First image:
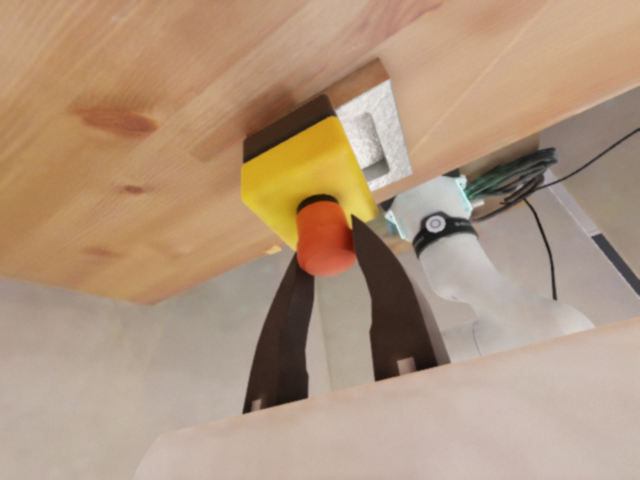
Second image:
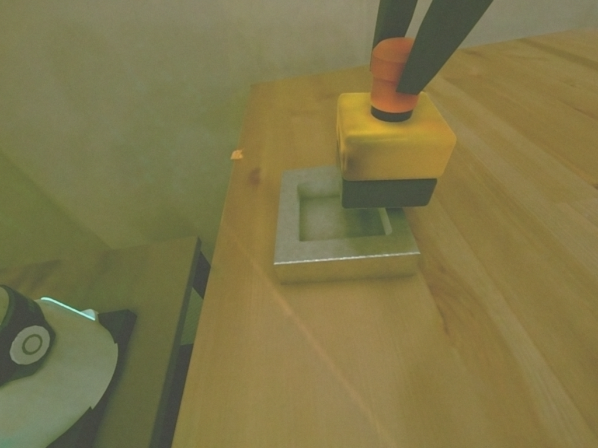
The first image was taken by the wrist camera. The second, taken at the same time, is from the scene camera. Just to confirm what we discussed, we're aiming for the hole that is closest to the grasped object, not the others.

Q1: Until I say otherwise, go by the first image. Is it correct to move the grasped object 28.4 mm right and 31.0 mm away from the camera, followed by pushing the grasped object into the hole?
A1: No. Tilt the grasped object's back end 4° away from the camera, pivoting on its leading end. Then make that move, and push it straight in.
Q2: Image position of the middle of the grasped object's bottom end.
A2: (304, 151)
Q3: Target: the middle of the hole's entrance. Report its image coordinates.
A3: (341, 164)
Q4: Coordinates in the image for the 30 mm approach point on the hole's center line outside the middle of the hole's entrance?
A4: (348, 188)
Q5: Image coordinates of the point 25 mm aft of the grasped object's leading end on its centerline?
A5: (308, 171)
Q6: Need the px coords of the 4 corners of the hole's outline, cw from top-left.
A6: (282, 155), (369, 109), (391, 172), (321, 202)
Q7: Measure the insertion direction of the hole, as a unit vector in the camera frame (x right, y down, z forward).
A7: [-0.16, -0.84, 0.51]
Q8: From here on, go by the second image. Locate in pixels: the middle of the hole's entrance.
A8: (338, 205)
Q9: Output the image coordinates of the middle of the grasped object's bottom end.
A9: (377, 182)
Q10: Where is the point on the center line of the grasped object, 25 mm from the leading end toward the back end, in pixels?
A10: (381, 158)
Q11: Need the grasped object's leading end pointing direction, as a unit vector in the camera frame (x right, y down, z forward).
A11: [0.08, 0.67, 0.74]
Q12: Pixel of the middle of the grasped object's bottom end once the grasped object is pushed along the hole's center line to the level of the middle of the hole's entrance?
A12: (376, 187)
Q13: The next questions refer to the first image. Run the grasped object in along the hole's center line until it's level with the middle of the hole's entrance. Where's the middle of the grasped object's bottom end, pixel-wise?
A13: (303, 146)
